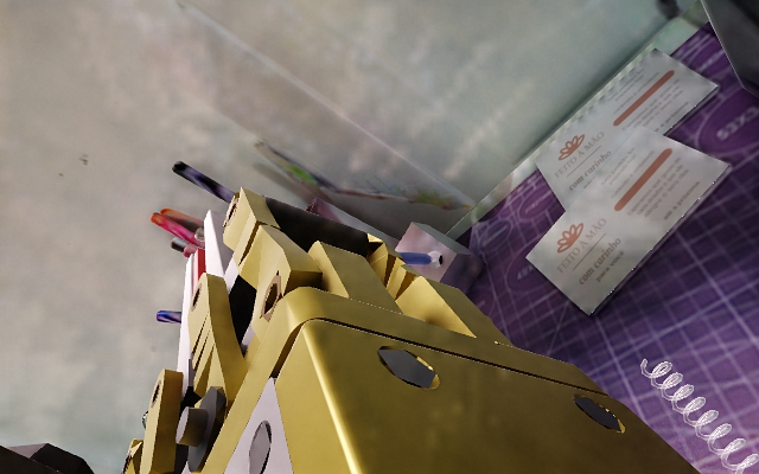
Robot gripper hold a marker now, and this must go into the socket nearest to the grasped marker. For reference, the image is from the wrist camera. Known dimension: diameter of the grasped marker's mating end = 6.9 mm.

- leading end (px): (435, 260)
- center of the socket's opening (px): (434, 259)
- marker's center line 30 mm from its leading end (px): (411, 258)
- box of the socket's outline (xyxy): [426, 251, 442, 268]
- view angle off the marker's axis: 26°
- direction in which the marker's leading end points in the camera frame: [0.53, 0.06, 0.85]
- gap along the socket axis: 2.1 mm
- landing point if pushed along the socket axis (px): (436, 260)
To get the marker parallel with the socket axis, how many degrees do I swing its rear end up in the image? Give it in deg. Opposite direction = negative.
0
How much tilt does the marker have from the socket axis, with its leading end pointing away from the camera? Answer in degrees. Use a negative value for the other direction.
-5
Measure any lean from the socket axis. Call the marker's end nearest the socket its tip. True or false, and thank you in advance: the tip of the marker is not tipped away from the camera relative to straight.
True
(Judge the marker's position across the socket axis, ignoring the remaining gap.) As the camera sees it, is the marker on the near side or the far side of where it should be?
the near side
